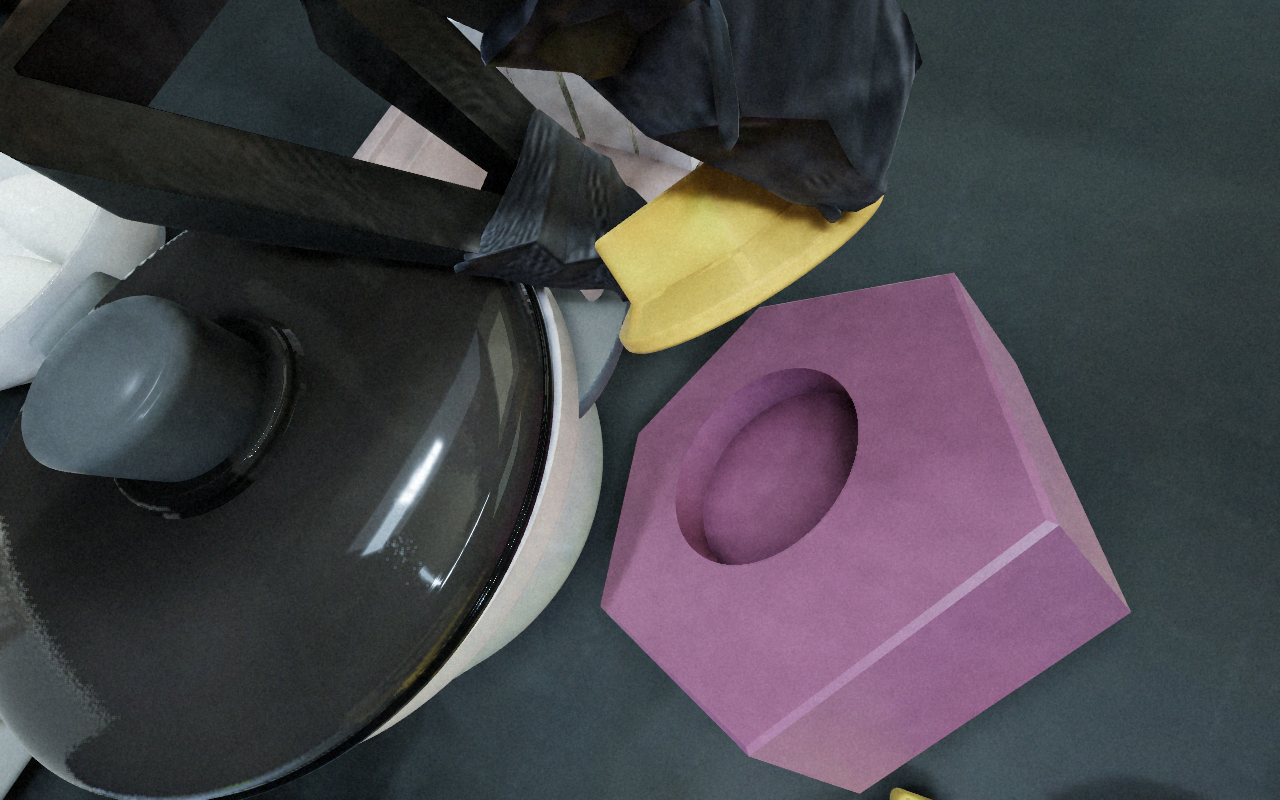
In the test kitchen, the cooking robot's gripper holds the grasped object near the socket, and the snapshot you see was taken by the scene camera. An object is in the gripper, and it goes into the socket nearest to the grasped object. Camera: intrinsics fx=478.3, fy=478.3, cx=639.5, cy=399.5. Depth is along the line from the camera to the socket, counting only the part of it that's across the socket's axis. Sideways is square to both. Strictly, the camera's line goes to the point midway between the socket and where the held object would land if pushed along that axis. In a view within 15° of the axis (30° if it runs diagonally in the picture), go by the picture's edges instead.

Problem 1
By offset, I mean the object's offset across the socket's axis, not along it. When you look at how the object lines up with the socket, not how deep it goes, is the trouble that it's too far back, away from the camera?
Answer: No
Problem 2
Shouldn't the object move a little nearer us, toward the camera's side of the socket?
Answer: No
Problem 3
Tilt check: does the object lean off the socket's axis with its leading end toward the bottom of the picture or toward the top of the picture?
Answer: Down
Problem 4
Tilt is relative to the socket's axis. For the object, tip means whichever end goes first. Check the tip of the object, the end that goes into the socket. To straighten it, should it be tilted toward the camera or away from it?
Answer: Away from it
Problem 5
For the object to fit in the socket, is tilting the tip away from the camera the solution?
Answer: Yes
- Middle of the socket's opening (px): (753, 458)
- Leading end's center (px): (741, 271)
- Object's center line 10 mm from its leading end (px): (699, 199)
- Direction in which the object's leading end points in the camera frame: [0.56, 0.77, 0.30]
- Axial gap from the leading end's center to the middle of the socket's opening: 27.5 mm
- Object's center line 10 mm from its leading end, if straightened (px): (686, 215)
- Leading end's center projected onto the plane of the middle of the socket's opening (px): (858, 391)
